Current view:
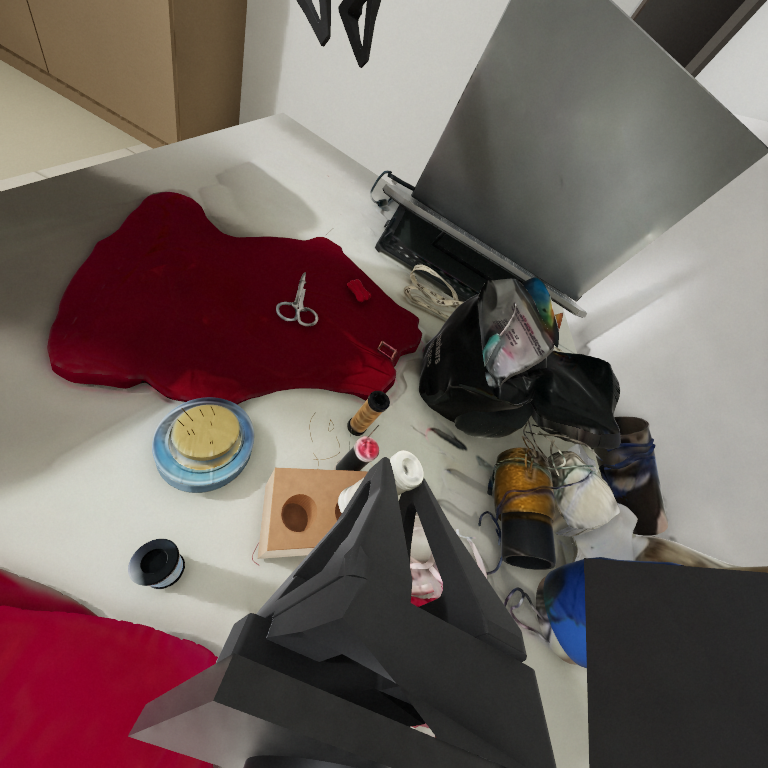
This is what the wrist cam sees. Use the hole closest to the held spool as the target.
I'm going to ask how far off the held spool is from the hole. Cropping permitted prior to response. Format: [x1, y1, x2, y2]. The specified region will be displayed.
[270, 420, 450, 600]
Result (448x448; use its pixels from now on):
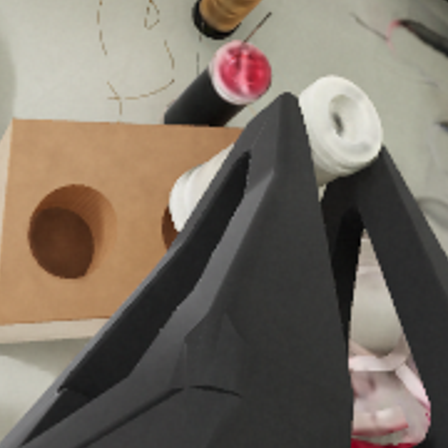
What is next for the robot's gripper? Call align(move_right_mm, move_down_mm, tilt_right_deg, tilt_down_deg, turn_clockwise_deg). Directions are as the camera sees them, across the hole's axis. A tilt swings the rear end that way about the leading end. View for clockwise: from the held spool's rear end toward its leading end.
align(8.9, -1.8, -10, 6, 0)
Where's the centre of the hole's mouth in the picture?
(201, 227)
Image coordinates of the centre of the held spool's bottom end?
(203, 209)
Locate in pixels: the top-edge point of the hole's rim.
(203, 185)
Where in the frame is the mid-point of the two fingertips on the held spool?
(315, 131)
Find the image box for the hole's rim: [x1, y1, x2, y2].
[161, 185, 239, 273]
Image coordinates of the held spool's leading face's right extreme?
(235, 216)
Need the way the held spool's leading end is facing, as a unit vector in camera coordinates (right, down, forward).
[-0.58, 0.56, 0.59]
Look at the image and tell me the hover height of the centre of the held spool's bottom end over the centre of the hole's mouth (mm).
25
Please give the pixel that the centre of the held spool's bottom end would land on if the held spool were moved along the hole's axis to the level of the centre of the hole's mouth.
(170, 231)
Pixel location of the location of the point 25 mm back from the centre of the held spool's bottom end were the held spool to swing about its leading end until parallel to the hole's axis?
(242, 182)
